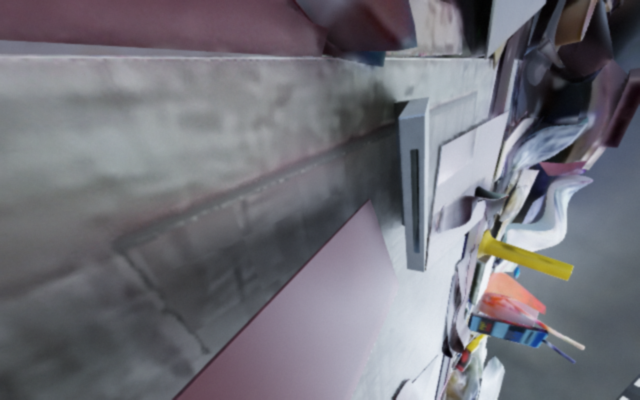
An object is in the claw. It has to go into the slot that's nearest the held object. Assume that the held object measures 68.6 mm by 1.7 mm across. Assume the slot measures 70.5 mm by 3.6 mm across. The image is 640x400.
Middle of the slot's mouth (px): (415, 208)
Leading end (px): (385, 244)
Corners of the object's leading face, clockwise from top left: (368, 198), (371, 198), (399, 285), (397, 285)
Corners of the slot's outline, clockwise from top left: (410, 149), (418, 148), (419, 253), (413, 252)
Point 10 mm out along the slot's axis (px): (413, 219)
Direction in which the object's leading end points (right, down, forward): [0.59, -0.43, 0.68]
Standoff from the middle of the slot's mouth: 7 mm
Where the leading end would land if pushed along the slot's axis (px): (387, 238)
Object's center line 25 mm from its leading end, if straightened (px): (376, 275)
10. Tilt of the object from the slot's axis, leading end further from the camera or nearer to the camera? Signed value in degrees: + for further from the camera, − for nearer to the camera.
4
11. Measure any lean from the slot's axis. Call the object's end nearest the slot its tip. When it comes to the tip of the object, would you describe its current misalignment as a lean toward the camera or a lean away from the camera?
Away
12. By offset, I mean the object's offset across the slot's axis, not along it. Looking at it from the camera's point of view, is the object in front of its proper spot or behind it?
behind
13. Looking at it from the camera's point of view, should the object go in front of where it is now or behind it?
front
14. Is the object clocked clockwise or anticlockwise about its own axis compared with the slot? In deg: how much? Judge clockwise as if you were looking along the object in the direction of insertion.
Anticlockwise, 13 deg
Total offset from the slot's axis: 31 mm
